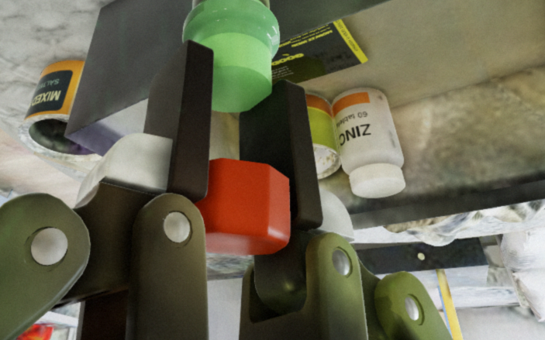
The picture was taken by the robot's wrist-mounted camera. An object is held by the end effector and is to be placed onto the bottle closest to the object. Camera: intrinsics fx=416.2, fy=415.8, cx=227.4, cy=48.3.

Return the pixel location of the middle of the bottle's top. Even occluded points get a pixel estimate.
[231, 91]
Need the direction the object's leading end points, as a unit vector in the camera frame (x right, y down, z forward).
[0.06, -0.81, 0.59]
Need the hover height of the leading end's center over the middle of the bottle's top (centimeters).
2.55 cm
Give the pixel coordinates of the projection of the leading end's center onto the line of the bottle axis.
[230, 184]
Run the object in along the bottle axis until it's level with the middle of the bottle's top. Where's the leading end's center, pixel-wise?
[233, 84]
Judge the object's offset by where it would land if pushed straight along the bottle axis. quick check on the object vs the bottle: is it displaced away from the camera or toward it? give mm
toward the camera, 2.8 mm
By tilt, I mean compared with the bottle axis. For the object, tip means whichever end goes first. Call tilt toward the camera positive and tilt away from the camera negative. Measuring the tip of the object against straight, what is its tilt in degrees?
+5°
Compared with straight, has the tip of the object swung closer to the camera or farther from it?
closer
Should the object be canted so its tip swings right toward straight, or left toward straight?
Left
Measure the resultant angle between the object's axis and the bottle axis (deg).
5°
